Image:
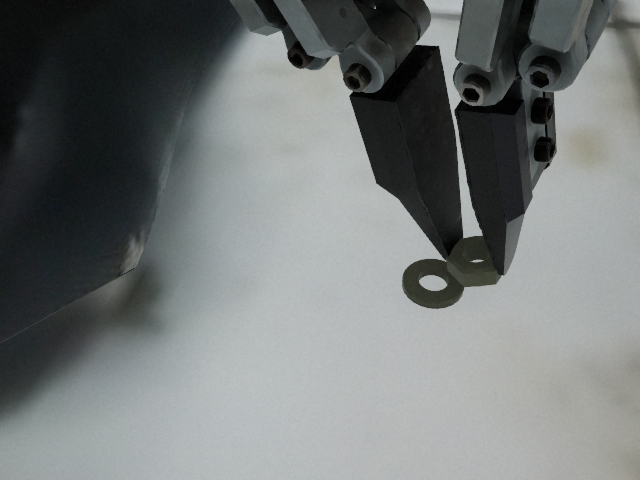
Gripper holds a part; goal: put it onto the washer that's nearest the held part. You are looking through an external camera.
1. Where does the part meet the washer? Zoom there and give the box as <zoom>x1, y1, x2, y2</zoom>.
<zoom>380, 160, 600, 380</zoom>
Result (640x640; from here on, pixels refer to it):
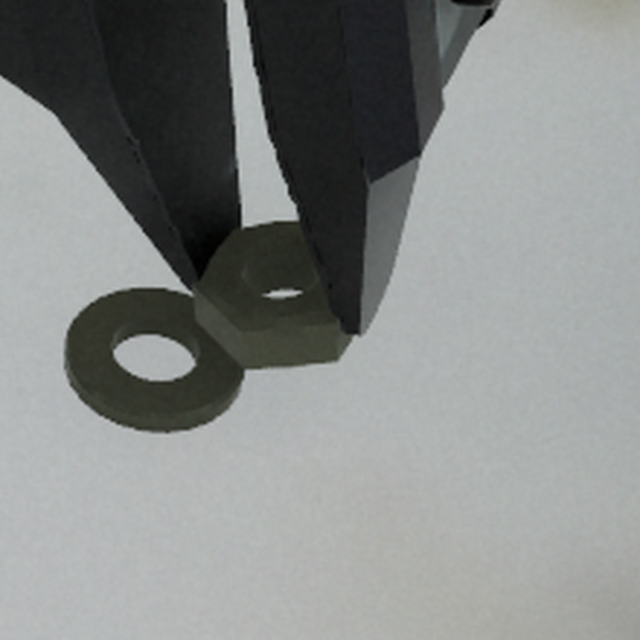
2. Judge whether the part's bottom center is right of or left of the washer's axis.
right
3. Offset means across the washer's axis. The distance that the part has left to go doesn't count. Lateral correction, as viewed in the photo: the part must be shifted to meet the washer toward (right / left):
Left
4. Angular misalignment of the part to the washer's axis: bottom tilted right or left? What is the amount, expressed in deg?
12 degrees right
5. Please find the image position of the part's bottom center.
(285, 319)
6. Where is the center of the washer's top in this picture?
(155, 348)
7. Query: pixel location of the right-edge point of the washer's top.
(246, 364)
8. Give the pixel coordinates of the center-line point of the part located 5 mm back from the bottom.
(281, 279)
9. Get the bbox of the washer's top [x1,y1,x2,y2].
[64, 284, 247, 416]
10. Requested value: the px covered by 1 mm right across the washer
10.5
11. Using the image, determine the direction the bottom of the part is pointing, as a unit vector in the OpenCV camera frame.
[0.23, 0.75, 0.63]
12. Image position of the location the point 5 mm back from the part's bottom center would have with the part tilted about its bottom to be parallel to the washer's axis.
(293, 281)
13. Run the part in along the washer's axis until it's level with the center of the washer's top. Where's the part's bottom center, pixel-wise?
(274, 373)
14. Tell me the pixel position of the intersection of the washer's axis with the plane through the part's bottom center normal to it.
(163, 294)
